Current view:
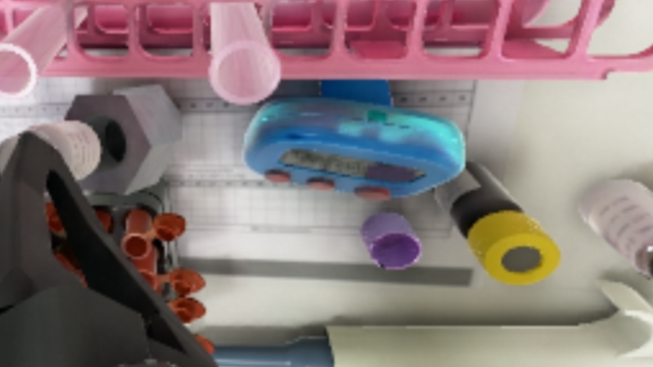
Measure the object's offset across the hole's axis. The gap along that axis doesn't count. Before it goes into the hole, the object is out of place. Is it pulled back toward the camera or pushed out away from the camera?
Pushed out
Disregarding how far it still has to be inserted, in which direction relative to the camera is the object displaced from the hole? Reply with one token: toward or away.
away
